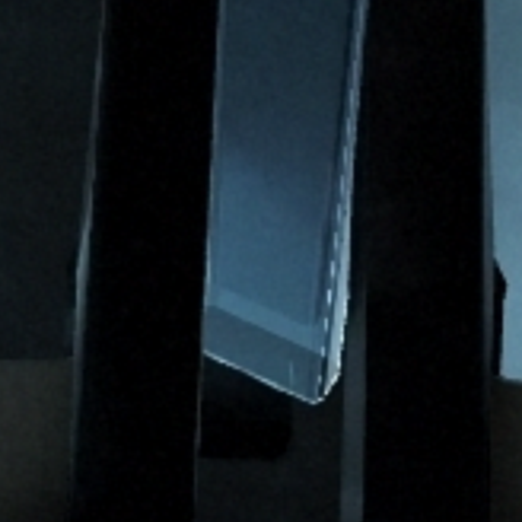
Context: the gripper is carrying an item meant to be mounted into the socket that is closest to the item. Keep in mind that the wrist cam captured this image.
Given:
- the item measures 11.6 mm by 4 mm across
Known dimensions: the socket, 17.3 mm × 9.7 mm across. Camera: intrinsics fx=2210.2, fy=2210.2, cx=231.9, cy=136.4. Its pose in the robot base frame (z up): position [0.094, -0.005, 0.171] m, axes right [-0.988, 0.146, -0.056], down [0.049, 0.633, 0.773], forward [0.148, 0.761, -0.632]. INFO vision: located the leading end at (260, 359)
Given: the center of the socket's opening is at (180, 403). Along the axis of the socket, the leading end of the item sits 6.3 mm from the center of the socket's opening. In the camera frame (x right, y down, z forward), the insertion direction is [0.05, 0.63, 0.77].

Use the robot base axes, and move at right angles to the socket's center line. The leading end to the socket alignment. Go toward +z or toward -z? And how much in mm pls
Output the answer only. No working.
0.0 mm
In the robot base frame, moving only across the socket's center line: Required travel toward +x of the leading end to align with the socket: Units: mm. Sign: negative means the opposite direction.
6.5
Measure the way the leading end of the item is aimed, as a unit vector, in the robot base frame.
[0.18, 0.98, 0.03]
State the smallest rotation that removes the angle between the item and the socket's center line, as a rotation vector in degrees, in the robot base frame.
[-2, 0, 5]
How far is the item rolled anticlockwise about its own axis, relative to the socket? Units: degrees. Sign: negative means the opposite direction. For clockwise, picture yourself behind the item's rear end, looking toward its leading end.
-25
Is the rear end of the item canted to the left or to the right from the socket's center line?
right
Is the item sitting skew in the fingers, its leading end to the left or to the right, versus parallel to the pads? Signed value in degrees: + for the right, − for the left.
0
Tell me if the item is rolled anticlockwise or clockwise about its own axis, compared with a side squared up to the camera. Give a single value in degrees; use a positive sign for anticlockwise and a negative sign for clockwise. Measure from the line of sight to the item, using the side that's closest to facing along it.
-25
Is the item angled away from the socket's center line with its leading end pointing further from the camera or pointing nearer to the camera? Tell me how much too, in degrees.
nearer, 1°
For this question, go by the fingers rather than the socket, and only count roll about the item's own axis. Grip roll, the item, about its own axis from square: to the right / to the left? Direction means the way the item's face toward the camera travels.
left
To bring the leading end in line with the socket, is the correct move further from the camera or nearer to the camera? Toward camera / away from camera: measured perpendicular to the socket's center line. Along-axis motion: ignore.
further
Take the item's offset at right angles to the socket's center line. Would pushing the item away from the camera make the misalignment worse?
No
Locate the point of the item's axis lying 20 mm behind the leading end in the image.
(273, 189)
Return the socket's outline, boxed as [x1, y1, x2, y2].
[62, 348, 294, 460]
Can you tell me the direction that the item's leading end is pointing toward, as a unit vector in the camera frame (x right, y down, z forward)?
[-0.03, 0.65, 0.76]
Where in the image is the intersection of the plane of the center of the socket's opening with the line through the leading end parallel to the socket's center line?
(264, 405)
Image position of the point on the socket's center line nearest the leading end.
(174, 357)
